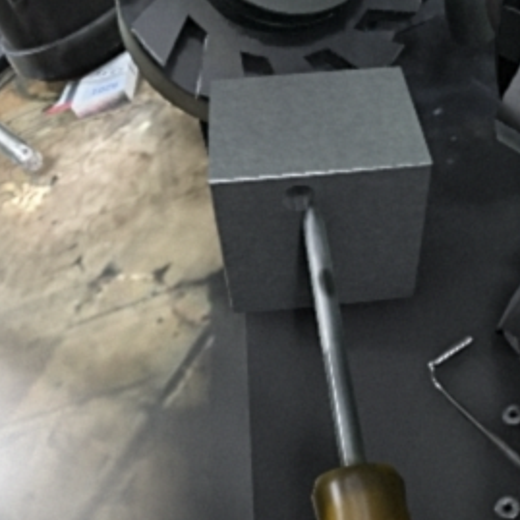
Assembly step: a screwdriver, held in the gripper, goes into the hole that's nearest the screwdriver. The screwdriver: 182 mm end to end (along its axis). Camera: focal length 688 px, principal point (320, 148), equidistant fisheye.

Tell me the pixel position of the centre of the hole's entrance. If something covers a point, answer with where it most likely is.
(299, 198)
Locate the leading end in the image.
(310, 202)
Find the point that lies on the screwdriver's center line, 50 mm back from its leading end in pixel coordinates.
(334, 344)
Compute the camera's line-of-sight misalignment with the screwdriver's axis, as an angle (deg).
50.0 deg
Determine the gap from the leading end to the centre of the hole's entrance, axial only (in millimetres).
2 mm
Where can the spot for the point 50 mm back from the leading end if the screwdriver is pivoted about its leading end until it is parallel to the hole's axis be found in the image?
(329, 339)
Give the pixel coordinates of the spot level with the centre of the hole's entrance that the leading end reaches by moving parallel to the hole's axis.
(309, 197)
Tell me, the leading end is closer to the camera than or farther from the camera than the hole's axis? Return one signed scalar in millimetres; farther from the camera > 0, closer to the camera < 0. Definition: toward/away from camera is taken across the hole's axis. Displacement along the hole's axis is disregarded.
0
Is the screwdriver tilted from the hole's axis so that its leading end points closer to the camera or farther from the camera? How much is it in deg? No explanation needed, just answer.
closer, 3.7 deg
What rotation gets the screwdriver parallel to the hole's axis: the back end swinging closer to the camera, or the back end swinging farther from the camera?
closer
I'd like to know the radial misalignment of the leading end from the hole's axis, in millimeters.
3 mm
